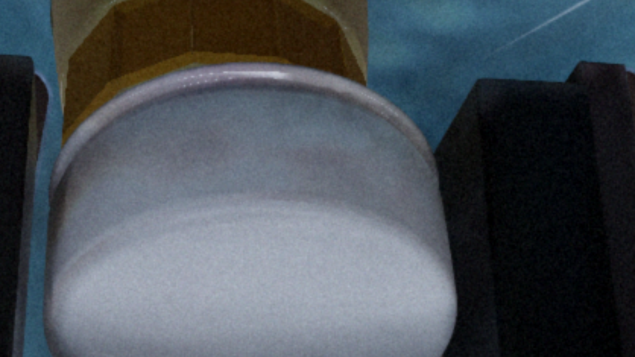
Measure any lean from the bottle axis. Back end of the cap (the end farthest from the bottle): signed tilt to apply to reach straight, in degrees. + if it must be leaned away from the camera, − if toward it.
-5.9°
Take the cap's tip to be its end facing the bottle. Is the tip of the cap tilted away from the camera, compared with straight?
No
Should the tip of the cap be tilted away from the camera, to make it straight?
Yes
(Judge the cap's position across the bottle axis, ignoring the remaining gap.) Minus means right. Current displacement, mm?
-2.6 mm
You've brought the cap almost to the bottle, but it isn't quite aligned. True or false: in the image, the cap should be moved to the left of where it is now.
True
